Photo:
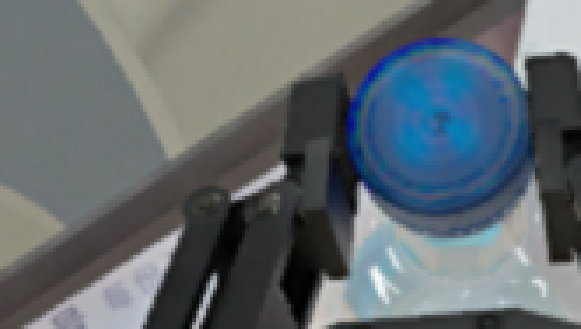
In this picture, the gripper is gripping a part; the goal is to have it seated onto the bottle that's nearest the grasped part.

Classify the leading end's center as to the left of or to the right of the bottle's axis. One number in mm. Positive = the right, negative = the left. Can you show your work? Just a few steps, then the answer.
Leading end at (448, 154), bottle at (458, 190)
Gap along the axis ≈ 9.5 mm
Pushed straight on, it lands at (450, 172)
Its miss has a component of 6.7 px to the left
Scale that way ≈ 5.4 px/mm
Offset = 6.7 / 5.4 = 1.2 mm
So: -1.2
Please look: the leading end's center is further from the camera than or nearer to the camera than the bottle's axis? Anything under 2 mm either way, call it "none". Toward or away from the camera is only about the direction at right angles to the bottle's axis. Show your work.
Leading end at (448, 154), bottle at (458, 190)
Gap along the axis ≈ 9.5 mm
Pushed straight on, it lands at (450, 172)
Its miss has a component of 18.5 px further from the camera
Scale that way ≈ 5.07 px/mm
Offset = 18.5 / 5.07 = 3.6 mm
So: Further
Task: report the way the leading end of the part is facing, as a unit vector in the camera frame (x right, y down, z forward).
[0.16, 0.29, 0.95]
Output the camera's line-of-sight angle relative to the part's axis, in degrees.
19
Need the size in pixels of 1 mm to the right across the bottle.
5.4
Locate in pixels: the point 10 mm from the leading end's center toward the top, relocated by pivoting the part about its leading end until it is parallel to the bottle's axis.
(447, 132)
